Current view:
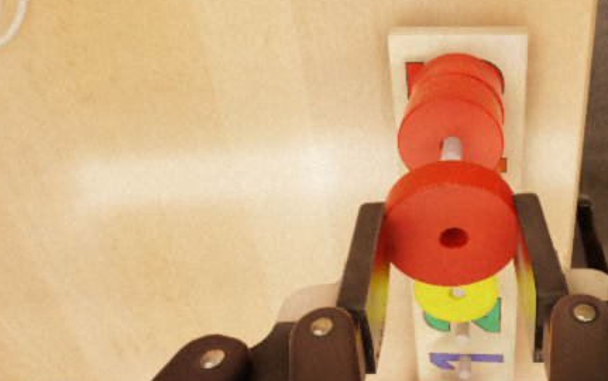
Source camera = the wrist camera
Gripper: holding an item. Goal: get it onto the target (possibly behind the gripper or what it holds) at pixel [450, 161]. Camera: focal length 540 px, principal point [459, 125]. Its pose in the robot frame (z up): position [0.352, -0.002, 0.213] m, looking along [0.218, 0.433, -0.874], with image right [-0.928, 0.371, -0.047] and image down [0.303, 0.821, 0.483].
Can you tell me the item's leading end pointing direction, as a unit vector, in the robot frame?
[0.05, -0.08, -1.00]
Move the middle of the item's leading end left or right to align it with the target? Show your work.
Leading end at [450, 212], target at [450, 161]
Gap along the axis ≈ 30.2 mm
Pushed straight on, it lands at [456, 155]
Its miss has a component of 4.8 px right
Scale that way ≈ 3.05 px/mm
Offset = 4.8 / 3.05 = 1.6 mm
Answer: left
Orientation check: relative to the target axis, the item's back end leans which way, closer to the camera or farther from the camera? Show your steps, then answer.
Leading end at [450, 212]
10 mm back along its center line: [451, 238]
If it were straight, that would be at [448, 236]
The difference has a component of 1.4 px farther from the camera
At about 2.96 px/mm, that's 1.4 / 2.96 = 0.5 mm
Its back end leans asin(0.5 / 10) = 3° that way, so its leading end points closer to the camera
Answer: farther
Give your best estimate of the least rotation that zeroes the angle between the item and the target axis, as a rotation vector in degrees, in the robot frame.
[5, 3, 0]
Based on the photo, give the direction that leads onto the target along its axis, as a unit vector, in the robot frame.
[0.00, 0.00, -1.00]
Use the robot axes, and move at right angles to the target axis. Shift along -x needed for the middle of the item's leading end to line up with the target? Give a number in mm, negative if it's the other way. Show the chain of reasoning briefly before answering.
Move right ≈ -1.6 mm, along [-0.89, 0.46, 0.00]
Move farther from the camera ≈ 2.7 mm, along [0.46, 0.89, 0.00]
x: -1.6 × -0.89 + 2.7 × 0.46 = 2.7 mm
Answer: -2.7
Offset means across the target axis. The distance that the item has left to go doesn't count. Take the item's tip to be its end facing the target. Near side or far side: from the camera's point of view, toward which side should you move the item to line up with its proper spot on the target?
Far side
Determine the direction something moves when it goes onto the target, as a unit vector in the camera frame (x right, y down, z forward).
[0.05, -0.48, 0.87]
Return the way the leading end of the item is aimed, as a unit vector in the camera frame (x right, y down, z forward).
[-0.03, -0.53, 0.85]
